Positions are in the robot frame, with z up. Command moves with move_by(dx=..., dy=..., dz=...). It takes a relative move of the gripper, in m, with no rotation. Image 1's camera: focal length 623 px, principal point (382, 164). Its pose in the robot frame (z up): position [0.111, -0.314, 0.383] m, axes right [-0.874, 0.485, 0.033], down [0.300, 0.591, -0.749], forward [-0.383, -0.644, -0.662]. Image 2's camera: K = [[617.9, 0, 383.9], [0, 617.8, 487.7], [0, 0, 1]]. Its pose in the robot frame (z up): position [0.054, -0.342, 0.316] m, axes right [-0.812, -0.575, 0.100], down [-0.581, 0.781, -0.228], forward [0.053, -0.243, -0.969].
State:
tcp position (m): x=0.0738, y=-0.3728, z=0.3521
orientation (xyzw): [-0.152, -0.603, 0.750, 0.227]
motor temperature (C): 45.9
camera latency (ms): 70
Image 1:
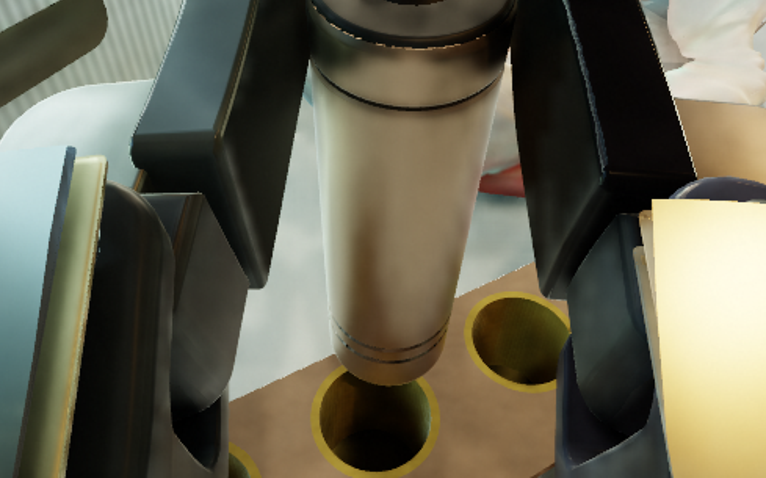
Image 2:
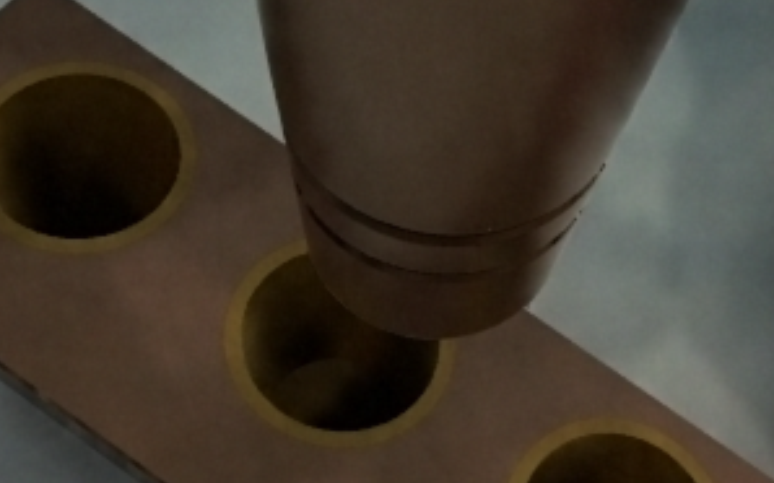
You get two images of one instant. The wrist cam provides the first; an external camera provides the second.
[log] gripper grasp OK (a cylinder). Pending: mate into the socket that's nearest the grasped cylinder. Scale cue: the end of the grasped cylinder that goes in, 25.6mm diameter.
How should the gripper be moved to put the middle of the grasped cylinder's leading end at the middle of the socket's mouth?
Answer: move_by(dx=0.0059, dy=0.0062, dz=-0.0217)
